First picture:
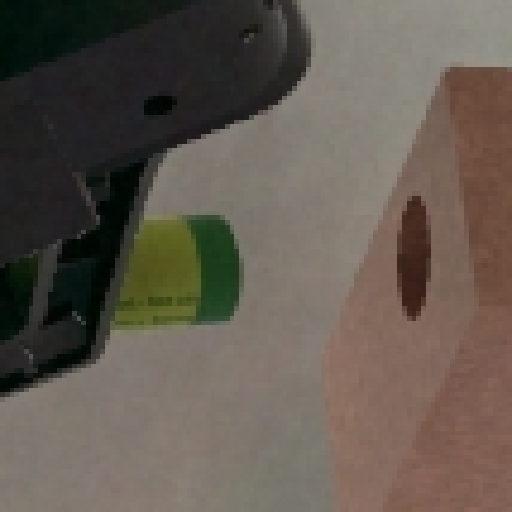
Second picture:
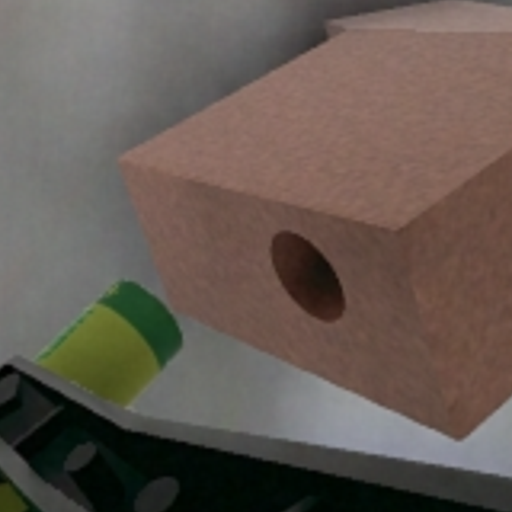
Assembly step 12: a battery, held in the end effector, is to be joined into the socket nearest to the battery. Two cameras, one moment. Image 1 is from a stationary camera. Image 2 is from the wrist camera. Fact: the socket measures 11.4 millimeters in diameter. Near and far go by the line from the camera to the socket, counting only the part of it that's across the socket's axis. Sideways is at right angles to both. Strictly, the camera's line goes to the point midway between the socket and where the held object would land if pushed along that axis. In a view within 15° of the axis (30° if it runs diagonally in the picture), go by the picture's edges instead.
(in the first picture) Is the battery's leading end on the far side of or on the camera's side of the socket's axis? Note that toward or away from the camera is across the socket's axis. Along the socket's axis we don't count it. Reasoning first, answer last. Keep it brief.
The first picture: leading end at (233, 267), socket at (413, 257)
The second picture: leading end at (156, 306), socket at (306, 276)
Let g be the gap along the axis, d the offset away from the first picture's camera, and s the offset downward in the first picture
s ≈ 1.2 mm
In the first picture it looks 16.4 mm out along the axis: 0.97 g + 0.26 d = 16.4
In the second picture it looks -6.5 mm across the axis (down is positive): -0.91 d + 0.42 s = -6.5
Solving: g = 14.8 mm, d = 7.7 mm
Answer: Far side
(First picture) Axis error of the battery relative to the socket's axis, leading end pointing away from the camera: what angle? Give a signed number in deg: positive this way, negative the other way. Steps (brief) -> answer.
If it were straight, the battery would be seen about 77° from end-on
It's seen about 68° from end-on
Its back end leans 77 - 68 = 9° towards the camera, so its leading end points away from the camera
Answer: +9
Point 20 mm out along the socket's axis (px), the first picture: (197, 253)
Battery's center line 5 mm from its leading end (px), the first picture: (182, 271)
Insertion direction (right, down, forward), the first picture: [0.99, 0.01, 0.17]
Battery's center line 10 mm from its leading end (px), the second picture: (93, 370)
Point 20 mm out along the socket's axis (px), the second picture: (165, 375)
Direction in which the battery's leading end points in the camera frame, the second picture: [0.67, -0.57, 0.48]
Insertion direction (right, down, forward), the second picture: [0.79, -0.42, 0.45]
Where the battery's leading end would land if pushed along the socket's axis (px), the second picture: (257, 240)
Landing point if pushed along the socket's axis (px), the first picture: (391, 270)
